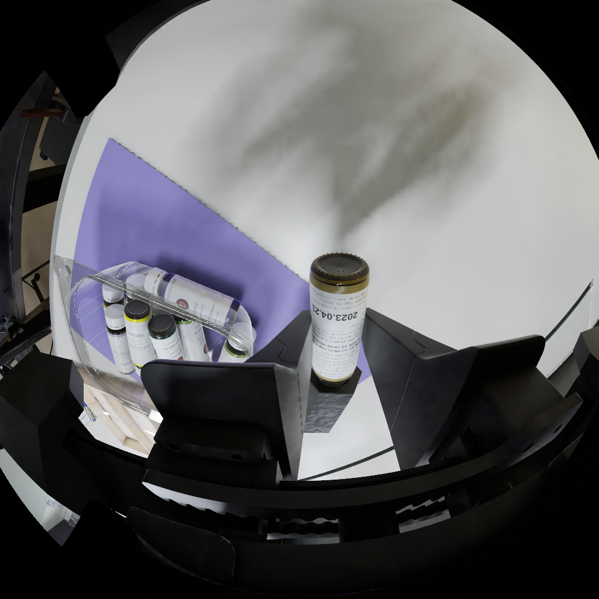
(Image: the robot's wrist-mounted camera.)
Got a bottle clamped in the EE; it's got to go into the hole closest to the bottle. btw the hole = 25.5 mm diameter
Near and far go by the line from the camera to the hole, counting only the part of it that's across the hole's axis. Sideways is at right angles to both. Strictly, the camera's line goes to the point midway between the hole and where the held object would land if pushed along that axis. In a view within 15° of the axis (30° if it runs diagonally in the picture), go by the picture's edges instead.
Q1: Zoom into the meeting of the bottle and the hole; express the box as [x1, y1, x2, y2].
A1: [210, 220, 450, 460]
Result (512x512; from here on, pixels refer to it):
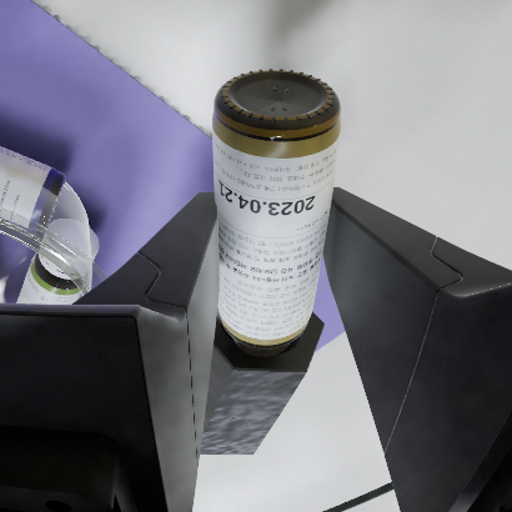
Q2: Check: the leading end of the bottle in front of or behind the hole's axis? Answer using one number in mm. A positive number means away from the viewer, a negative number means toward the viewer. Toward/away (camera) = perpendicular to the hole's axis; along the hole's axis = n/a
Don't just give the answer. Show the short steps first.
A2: Leading end at [262, 332], hole at [260, 320]
Gap along the axis ≈ 5.0 mm
Pushed straight in, it lands at [257, 343]
Its miss has a component of 23.1 px toward the viewer
Scale that way ≈ 2.53 px/mm
Offset = 23.1 / 2.53 = 9.1 mm
Final answer: -9.1
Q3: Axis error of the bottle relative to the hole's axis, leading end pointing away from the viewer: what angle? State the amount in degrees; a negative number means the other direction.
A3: 10
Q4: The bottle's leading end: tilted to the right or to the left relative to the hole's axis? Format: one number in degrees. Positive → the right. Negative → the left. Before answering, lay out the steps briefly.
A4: Leading end at [262, 332]
50 mm back along its center line: [273, 181]
If it were straight, that would be at [330, 174]
The difference has a component of 49.3 px to the left
At about 4.87 px/mm, that's 49.3 / 4.87 = 10.1 mm
Its tail end leans asin(10.1 / 50) = 12° that way, so its leading end points to the right
Final answer: 12
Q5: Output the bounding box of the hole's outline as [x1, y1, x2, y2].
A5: [217, 288, 302, 354]
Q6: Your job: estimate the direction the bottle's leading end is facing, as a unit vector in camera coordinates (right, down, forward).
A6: [0.05, 0.81, 0.58]
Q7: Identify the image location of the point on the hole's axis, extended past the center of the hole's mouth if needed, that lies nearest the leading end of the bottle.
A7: [266, 308]
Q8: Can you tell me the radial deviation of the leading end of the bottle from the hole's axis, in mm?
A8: 9.3
